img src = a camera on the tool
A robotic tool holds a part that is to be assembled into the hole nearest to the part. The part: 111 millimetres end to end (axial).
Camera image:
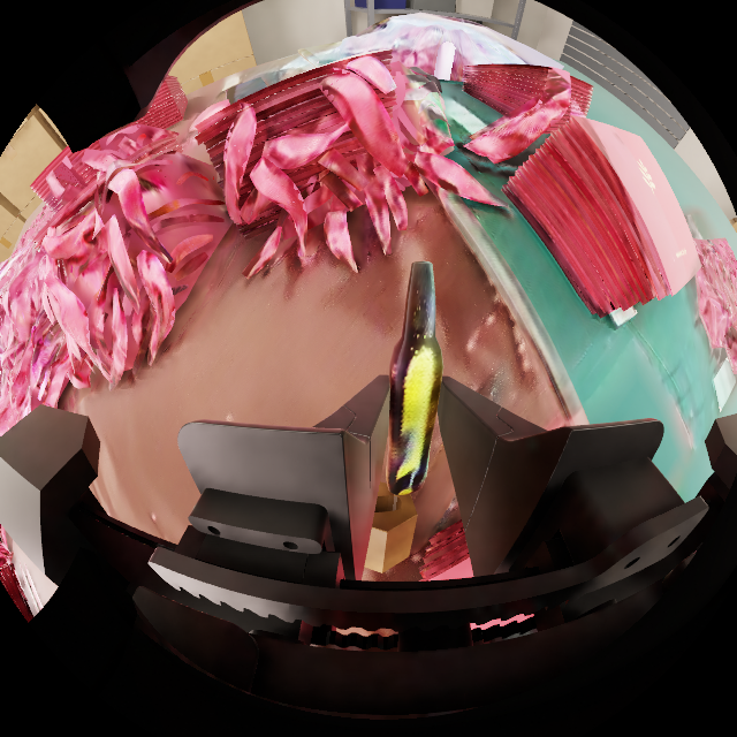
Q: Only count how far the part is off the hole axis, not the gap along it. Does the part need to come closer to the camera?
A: Yes.

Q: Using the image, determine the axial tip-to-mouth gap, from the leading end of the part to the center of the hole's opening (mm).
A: 3.4 mm

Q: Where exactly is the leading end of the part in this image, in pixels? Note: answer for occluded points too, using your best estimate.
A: (404,491)

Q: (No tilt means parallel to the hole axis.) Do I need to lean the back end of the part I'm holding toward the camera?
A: No.

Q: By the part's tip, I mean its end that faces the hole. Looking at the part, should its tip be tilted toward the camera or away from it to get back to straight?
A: toward

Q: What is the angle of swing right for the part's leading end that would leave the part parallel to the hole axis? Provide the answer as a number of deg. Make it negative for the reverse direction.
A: -1

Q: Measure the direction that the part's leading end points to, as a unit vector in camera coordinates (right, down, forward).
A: [0.02, 0.85, 0.53]

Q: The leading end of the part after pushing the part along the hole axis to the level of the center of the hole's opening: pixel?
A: (403,496)

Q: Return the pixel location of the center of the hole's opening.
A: (381,503)

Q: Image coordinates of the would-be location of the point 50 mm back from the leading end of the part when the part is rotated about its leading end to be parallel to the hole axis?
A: (414,404)

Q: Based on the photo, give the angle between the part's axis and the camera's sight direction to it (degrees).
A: 34 degrees
